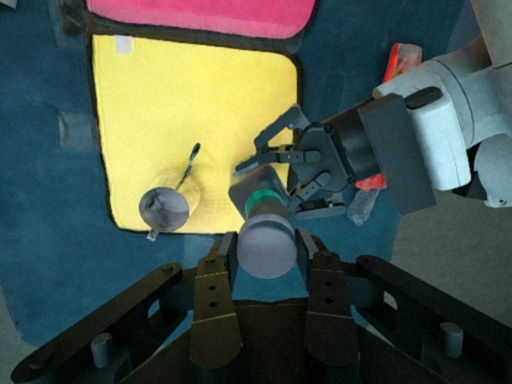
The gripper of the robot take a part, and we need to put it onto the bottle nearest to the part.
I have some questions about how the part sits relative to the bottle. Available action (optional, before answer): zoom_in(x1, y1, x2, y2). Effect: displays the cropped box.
zoom_in(200, 160, 320, 280)
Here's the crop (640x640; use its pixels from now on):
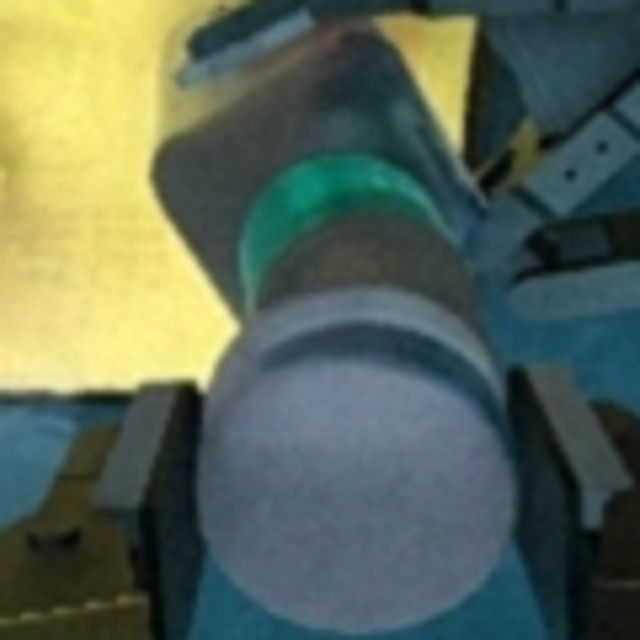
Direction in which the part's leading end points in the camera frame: [0.02, -0.33, 0.94]

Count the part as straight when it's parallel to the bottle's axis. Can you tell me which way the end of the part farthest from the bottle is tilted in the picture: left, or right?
Left
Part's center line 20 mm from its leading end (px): (357, 503)
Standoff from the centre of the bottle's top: 14.3 mm

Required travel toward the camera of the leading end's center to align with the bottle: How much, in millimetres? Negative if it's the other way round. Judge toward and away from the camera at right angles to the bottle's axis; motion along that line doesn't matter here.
-6.3

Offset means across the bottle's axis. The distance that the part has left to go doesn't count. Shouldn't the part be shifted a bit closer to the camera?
No
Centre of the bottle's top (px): (393, 390)
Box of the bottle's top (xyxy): [284, 290, 500, 486]
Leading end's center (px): (353, 416)
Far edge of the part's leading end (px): (391, 537)

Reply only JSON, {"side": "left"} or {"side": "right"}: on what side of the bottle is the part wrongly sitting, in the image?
{"side": "left"}

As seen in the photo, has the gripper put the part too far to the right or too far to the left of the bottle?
It has put it too far to the left.
